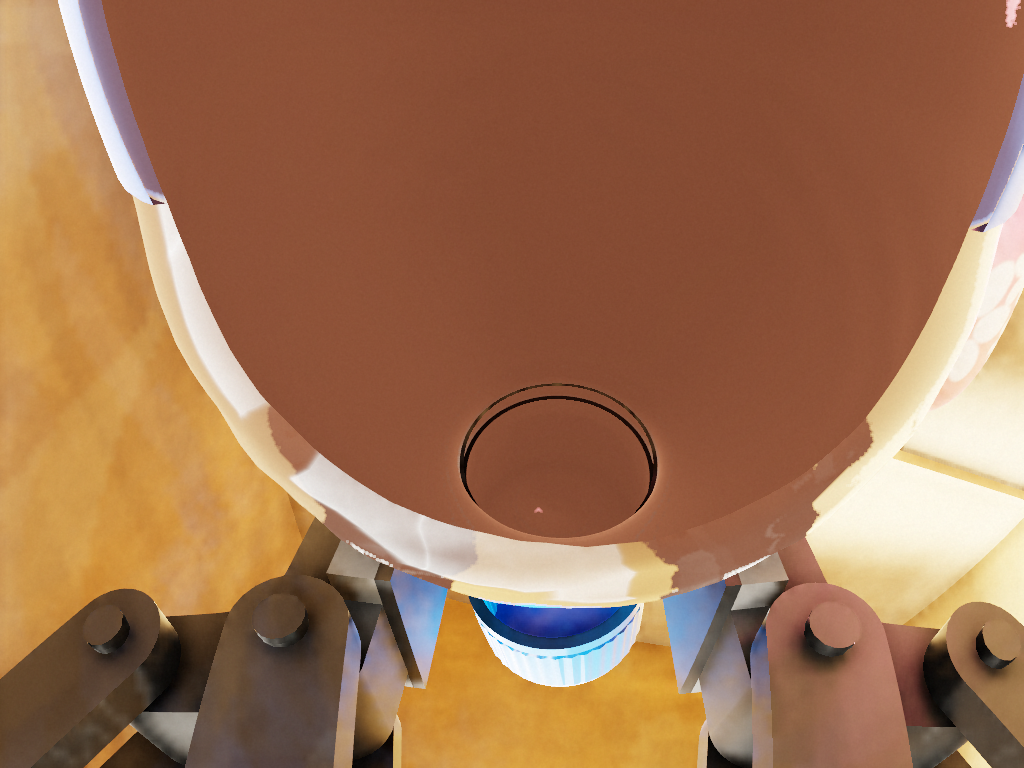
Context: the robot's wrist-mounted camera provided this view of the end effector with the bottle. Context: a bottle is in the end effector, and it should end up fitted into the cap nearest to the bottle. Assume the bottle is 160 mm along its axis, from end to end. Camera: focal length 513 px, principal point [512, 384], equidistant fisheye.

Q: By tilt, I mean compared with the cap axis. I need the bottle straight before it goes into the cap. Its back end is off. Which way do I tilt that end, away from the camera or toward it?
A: Away from the camera.

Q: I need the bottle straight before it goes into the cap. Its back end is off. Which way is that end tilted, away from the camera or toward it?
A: Toward the camera.

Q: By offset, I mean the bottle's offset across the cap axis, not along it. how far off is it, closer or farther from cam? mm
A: farther, 3.5 mm

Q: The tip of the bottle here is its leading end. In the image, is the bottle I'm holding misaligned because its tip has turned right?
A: No

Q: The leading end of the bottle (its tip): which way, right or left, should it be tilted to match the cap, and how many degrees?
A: Right, 5°

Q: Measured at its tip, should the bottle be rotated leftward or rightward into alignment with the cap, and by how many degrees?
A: Rightward, 5°

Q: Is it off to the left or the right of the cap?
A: right

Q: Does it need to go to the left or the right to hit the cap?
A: left

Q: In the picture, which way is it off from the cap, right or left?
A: right
